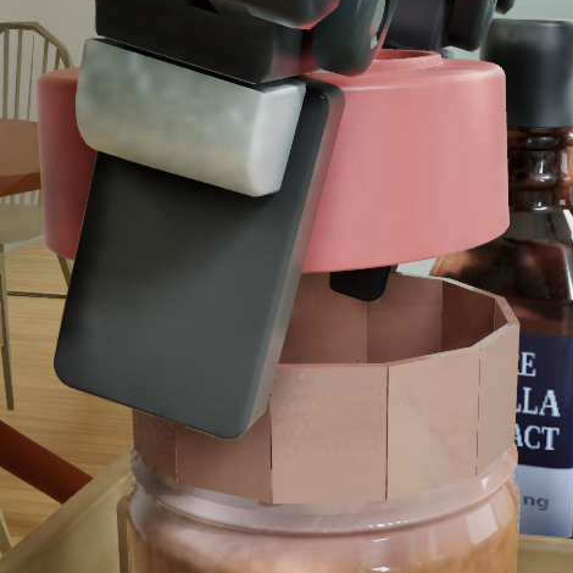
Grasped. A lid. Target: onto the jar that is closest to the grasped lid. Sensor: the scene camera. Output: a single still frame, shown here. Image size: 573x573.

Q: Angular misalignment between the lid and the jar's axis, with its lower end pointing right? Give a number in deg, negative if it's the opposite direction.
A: 2.2
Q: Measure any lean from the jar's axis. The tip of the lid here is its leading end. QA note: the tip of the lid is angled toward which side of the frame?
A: Right
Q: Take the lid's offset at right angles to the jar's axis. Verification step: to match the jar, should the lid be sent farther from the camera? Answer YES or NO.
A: YES
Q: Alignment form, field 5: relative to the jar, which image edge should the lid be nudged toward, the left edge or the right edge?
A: Right edge
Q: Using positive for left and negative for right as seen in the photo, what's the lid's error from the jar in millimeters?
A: +5 mm
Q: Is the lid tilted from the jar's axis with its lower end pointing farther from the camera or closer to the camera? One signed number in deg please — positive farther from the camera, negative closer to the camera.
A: -0.8
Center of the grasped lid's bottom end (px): (282, 226)
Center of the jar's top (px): (326, 310)
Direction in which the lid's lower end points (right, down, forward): [0.01, 0.96, 0.27]
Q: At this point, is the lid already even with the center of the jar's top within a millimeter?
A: No
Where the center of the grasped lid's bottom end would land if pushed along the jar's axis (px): (283, 315)
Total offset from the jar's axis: 6 mm
